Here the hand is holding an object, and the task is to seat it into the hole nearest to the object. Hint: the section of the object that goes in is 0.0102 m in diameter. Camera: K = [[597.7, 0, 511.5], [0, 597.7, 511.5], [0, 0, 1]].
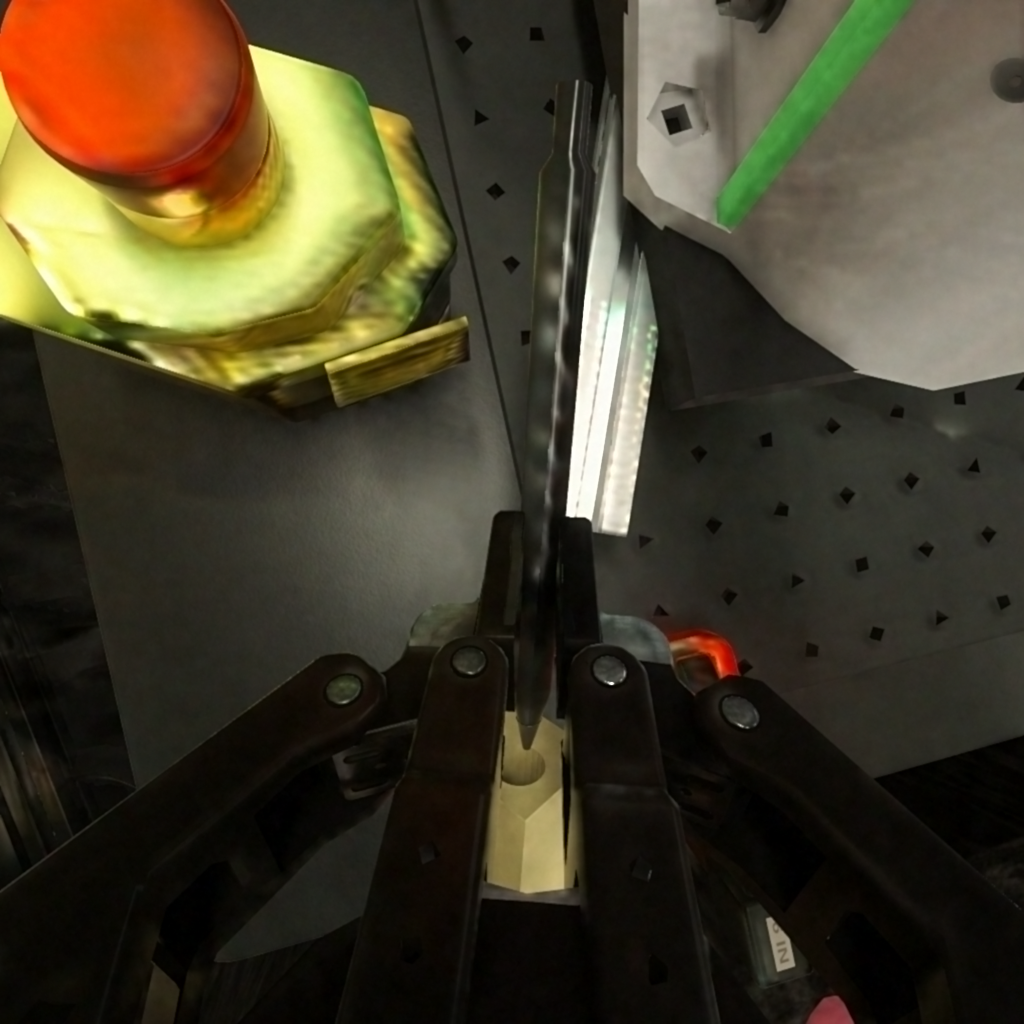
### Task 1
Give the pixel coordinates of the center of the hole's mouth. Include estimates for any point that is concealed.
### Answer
(518, 764)

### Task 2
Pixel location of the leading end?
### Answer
(526, 747)

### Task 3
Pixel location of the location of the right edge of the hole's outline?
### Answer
(545, 766)

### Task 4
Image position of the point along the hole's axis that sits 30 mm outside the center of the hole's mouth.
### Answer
(525, 668)

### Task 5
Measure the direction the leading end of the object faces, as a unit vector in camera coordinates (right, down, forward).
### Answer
[-0.05, 0.92, 0.39]

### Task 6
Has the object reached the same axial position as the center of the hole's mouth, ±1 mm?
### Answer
no

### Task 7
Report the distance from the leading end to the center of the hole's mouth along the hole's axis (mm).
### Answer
2.9

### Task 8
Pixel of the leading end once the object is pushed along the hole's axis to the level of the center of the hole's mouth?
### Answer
(525, 755)

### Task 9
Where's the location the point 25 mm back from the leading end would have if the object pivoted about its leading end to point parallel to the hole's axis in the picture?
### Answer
(532, 667)

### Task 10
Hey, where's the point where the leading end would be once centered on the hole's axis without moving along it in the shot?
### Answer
(519, 755)

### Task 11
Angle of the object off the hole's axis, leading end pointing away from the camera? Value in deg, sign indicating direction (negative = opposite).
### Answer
0

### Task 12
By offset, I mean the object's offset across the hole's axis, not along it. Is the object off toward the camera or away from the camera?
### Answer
away from the camera

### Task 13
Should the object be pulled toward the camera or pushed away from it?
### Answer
pulled

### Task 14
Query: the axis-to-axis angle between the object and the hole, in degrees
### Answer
0
